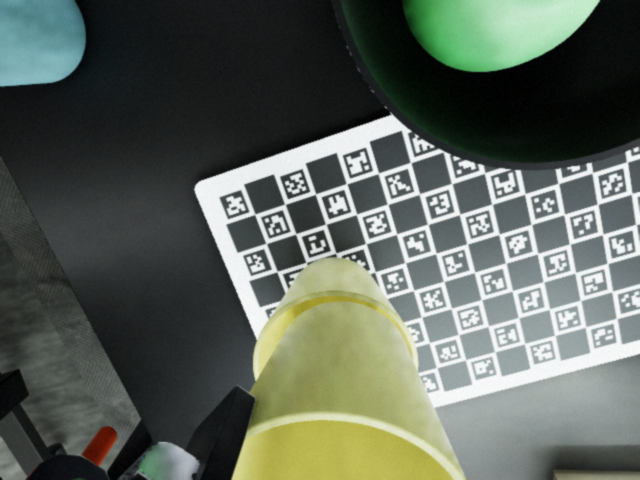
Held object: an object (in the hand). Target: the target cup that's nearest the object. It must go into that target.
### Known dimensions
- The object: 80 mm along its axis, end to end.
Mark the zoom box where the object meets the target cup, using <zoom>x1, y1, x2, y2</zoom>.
<zoom>230, 150, 560, 480</zoom>
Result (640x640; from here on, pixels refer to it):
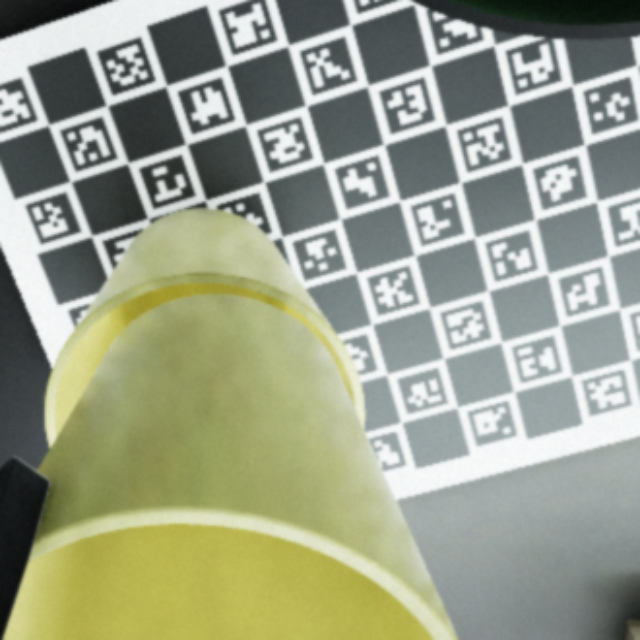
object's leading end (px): [218, 401]
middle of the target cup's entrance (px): [203, 422]
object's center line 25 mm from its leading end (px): [214, 472]
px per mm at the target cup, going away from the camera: 3.6
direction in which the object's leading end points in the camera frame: [0.08, -0.32, 0.94]
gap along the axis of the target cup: 4.8 mm

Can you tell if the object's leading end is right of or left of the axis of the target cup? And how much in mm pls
3.7 mm right

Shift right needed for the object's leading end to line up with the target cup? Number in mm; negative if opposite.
-3.7

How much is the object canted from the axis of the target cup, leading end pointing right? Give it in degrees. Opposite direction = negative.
3

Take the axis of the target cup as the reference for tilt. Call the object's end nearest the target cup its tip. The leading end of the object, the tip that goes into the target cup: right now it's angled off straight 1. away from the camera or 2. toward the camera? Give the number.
2

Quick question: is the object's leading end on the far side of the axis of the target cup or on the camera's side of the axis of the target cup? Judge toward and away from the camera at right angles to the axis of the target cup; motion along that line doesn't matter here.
camera's side
